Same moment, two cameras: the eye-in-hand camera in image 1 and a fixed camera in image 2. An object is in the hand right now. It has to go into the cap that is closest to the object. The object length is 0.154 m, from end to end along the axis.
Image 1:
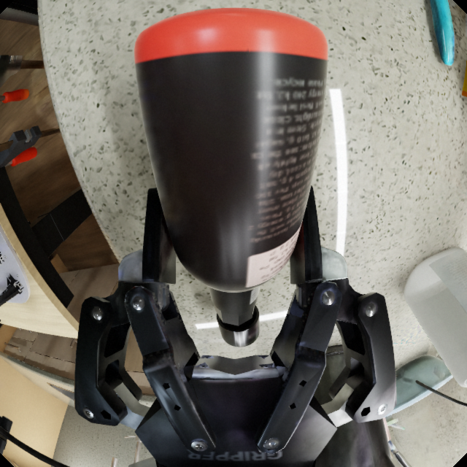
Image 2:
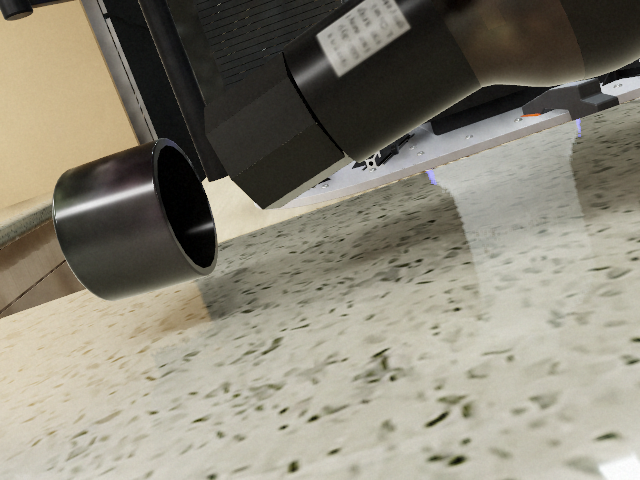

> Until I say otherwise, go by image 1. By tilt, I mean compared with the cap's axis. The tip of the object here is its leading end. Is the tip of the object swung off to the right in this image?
No.
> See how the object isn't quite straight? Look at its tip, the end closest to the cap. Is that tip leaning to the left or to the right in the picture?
Left
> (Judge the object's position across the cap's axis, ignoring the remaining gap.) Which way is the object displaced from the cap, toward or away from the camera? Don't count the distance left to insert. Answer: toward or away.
toward
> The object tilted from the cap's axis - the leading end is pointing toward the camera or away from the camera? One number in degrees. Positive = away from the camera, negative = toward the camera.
17
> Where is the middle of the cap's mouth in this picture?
[237, 314]
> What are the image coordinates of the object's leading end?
[235, 307]
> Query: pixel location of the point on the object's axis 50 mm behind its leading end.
[234, 267]
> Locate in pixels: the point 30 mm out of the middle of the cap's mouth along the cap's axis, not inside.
[233, 286]
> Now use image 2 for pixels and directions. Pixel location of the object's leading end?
[242, 159]
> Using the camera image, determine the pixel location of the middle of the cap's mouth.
[187, 206]
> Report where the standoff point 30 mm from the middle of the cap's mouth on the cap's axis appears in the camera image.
[310, 169]
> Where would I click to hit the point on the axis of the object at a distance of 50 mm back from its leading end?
[434, 29]
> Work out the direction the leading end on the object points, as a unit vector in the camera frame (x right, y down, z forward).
[-0.82, 0.50, 0.28]
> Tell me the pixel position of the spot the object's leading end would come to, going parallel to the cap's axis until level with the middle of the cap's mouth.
[178, 179]
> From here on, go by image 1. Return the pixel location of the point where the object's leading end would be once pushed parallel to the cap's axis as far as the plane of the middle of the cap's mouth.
[237, 320]
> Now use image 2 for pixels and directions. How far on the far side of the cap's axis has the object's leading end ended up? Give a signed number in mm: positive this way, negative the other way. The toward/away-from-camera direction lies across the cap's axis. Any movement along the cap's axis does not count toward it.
-0.3
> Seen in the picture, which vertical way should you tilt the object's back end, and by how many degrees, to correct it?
Down, 16°
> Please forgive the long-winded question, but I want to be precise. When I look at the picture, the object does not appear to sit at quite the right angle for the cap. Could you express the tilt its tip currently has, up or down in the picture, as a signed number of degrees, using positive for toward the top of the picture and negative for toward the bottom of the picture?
-16°
